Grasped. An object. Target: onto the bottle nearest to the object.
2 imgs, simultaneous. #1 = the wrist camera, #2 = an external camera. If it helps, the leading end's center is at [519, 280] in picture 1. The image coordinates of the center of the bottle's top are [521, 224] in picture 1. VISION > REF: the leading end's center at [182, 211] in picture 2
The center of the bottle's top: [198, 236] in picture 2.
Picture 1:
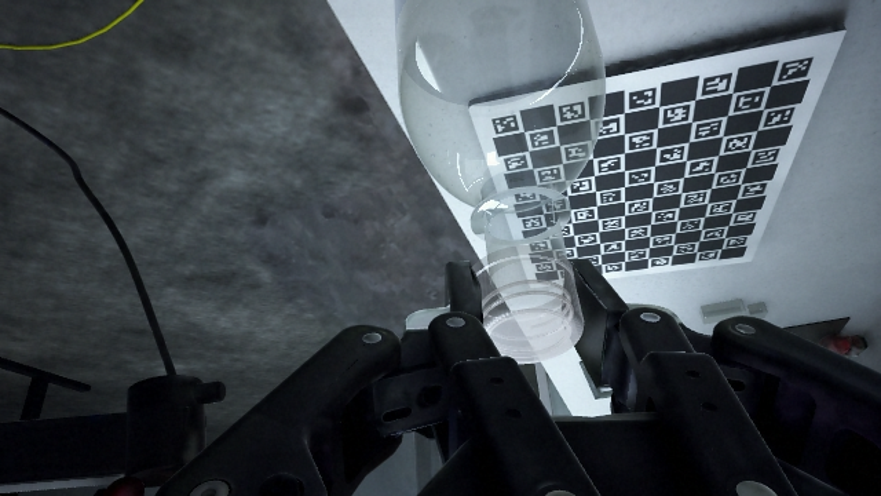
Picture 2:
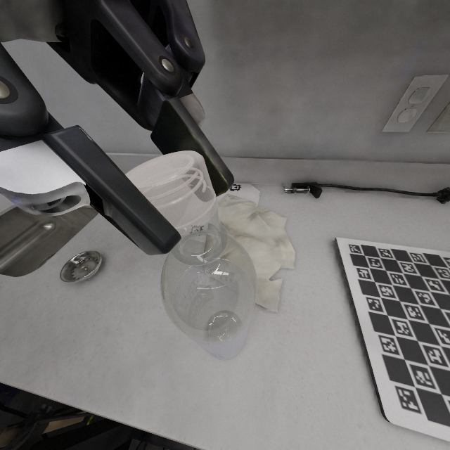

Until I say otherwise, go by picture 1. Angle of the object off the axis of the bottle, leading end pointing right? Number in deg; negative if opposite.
-0.9
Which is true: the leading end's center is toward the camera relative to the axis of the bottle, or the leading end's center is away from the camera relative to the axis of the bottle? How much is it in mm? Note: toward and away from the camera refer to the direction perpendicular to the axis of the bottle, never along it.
Toward, 2.2 mm
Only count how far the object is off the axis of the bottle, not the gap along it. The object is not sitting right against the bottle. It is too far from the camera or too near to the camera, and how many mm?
Too near to the camera, by 2.2 mm.
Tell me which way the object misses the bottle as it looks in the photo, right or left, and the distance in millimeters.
Left, 3.1 millimeters
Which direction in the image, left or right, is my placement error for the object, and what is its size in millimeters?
Left, 3.1 mm
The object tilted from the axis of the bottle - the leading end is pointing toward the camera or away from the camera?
Away
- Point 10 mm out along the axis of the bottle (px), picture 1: [525, 252]
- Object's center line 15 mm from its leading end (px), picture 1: [526, 323]
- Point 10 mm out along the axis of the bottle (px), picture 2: [194, 223]
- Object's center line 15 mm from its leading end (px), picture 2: [166, 178]
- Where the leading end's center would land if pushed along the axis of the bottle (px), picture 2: [191, 240]
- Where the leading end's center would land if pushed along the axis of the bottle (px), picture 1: [510, 221]
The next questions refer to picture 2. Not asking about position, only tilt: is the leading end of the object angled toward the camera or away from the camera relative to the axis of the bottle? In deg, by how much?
Toward, 7.2 degrees
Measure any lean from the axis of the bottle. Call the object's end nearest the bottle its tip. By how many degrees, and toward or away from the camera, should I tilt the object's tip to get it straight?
7.2 degrees, away from the camera.
